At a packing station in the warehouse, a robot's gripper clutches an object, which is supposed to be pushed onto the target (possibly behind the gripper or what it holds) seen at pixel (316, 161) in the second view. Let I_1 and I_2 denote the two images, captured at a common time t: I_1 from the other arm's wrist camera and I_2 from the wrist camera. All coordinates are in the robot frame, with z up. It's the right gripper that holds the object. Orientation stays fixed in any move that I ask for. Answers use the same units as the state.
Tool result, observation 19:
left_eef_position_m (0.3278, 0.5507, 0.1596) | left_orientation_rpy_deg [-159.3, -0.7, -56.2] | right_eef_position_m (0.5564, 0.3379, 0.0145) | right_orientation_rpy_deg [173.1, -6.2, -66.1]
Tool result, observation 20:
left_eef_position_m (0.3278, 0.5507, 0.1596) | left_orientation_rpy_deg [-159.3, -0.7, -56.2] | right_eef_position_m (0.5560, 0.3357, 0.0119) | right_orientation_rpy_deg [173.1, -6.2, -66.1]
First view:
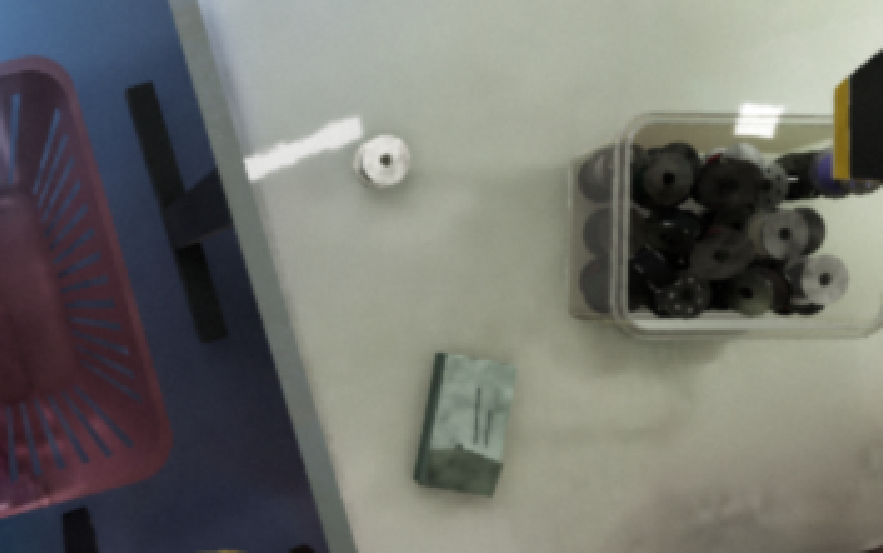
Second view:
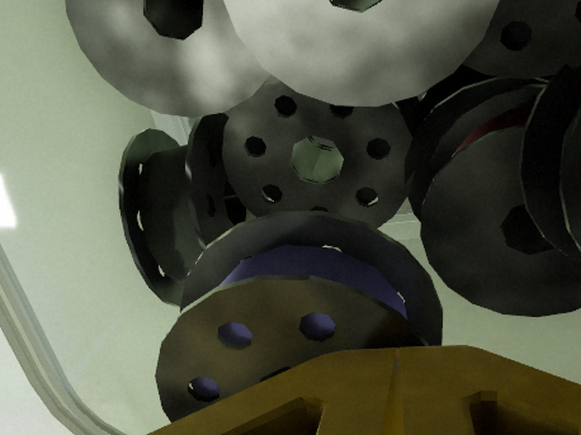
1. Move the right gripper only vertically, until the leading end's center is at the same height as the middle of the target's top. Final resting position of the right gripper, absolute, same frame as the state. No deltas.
(0.5560, 0.3357, -0.0178)
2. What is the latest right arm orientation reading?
[173.1, -6.2, -66.1]
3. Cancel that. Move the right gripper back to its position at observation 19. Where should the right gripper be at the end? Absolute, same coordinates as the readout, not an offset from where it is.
(0.5564, 0.3379, 0.0145)
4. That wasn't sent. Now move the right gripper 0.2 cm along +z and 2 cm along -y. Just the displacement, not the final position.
(0.0000, -0.0200, 0.0020)
